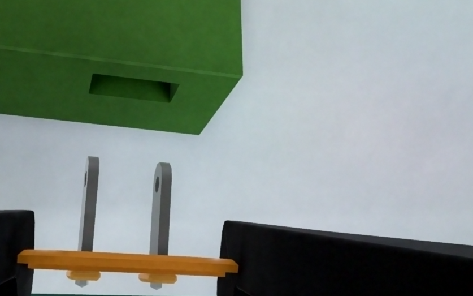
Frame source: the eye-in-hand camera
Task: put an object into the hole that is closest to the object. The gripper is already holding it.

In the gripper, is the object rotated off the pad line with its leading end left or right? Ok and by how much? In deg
1° left
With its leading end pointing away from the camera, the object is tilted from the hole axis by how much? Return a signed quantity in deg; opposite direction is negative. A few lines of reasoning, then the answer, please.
If it were straight, the object would be seen about 71° from end-on
It's seen about 79° from end-on
Its tail end leans 79 - 71 = 8° away from the camera, so its leading end points towards the camera
Answer: -8
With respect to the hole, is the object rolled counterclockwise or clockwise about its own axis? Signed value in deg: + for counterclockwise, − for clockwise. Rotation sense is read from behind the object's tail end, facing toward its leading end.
-2
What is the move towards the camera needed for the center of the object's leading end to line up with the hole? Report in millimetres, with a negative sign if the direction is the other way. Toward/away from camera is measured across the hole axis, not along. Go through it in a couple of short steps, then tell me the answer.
Leading end at (128, 160), hole at (133, 88)
Gap along the axis ≈ 18.7 mm
Pushed straight in, it lands at (133, 63)
Its miss has a component of 24.9 px towards the camera
Scale that way ≈ 2.43 px/mm
Offset = 24.9 / 2.43 = 10.2 mm
Answer: -10.2
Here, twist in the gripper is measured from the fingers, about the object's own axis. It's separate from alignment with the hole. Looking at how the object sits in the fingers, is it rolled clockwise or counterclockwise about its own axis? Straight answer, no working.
Clockwise
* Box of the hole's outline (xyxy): [88, 73, 180, 103]
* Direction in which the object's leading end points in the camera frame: [0.04, -0.97, 0.25]
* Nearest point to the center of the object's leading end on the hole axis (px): (128, 178)
